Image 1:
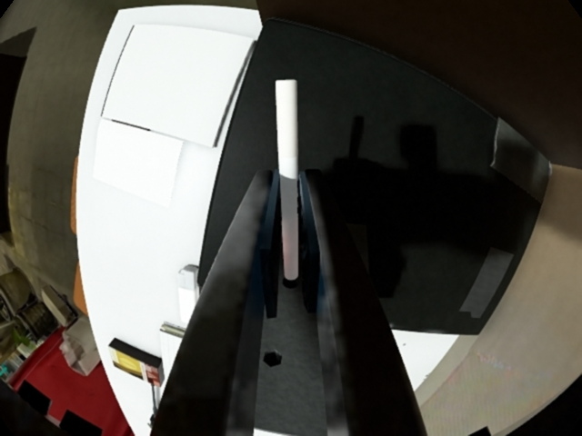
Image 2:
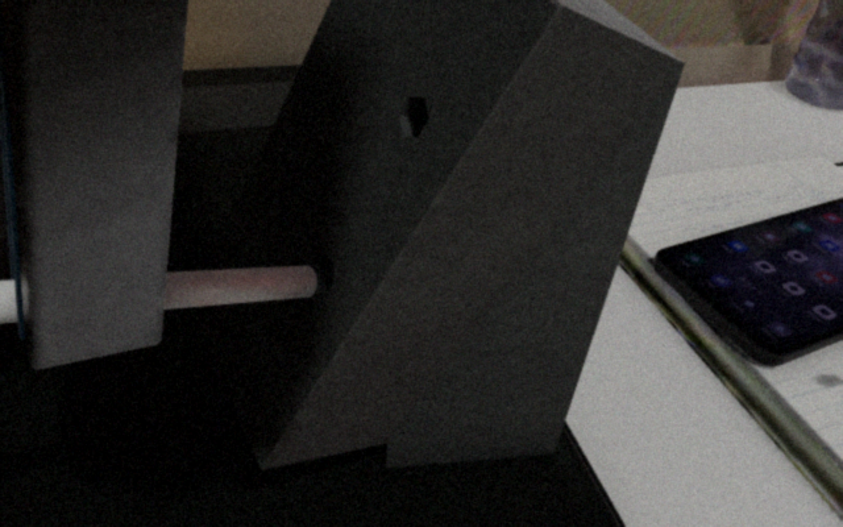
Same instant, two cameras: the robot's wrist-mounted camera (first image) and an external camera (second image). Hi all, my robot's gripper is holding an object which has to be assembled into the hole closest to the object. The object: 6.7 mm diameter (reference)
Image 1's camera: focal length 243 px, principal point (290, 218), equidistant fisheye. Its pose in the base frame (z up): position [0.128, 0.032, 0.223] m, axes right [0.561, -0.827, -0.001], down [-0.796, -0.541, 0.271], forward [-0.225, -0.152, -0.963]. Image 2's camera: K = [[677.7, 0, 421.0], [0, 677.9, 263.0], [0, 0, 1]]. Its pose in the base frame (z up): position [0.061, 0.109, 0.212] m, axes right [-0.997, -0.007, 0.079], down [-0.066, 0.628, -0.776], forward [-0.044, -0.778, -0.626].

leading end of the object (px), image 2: (309, 281)
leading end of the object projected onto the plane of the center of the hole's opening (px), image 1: (291, 278)
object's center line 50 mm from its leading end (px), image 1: (288, 184)
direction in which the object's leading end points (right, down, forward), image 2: [0.75, -0.04, 0.66]
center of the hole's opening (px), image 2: (322, 273)
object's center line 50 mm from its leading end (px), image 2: (49, 298)
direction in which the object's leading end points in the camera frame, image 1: [0.02, 0.82, 0.57]
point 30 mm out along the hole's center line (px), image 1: (289, 238)
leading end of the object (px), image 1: (291, 275)
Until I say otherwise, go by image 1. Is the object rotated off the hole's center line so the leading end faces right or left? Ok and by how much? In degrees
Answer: 0°
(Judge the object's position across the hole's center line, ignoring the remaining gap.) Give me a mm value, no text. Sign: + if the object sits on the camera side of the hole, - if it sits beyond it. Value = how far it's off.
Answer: -2.2
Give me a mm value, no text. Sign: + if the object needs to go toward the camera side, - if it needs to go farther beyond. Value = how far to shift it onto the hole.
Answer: 2.2
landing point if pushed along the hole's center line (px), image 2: (318, 281)
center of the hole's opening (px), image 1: (290, 281)
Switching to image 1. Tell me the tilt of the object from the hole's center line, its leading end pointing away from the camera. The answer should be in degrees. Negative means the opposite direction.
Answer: -4
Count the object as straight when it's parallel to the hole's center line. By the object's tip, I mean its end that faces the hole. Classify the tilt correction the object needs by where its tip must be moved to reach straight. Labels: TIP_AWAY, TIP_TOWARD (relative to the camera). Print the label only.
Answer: TIP_AWAY
